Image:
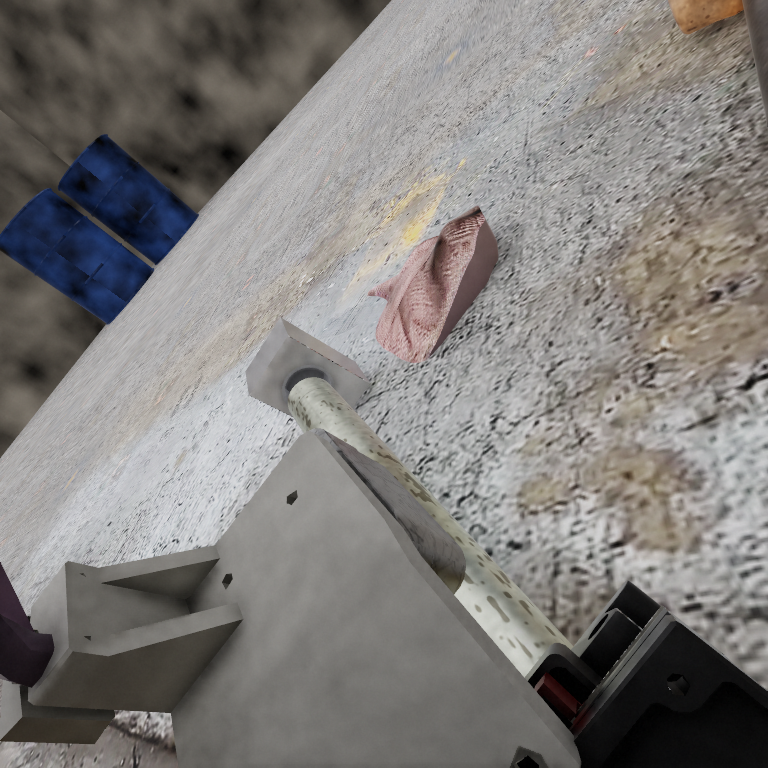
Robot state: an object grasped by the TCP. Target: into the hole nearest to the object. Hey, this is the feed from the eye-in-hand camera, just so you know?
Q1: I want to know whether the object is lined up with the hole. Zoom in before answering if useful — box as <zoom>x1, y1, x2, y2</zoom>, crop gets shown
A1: <zoom>260, 340, 390, 470</zoom>
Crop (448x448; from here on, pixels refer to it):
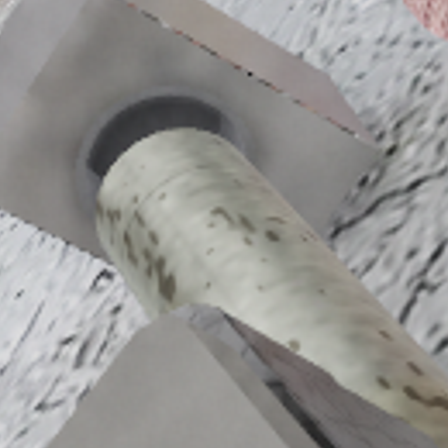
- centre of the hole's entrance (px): (167, 170)
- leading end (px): (177, 206)
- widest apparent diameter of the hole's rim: 163 px
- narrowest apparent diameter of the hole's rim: 146 px
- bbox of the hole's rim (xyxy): [86, 95, 246, 243]
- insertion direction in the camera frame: [-0.29, -0.38, 0.88]
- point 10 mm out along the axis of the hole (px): (174, 189)
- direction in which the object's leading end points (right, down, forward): [-0.40, -0.33, 0.85]
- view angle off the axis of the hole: 25°
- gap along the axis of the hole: 25.4 mm
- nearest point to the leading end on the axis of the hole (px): (187, 218)
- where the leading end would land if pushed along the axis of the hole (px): (157, 159)
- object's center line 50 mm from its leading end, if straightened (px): (223, 319)

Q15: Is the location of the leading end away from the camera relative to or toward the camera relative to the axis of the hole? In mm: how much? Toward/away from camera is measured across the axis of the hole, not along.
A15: toward, 3.3 mm

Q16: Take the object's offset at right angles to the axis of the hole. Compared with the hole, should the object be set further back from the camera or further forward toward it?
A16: Further back

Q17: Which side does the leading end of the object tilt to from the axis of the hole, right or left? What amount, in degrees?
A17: left, 7°

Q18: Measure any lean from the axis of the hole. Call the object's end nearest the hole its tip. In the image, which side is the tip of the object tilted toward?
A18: Left
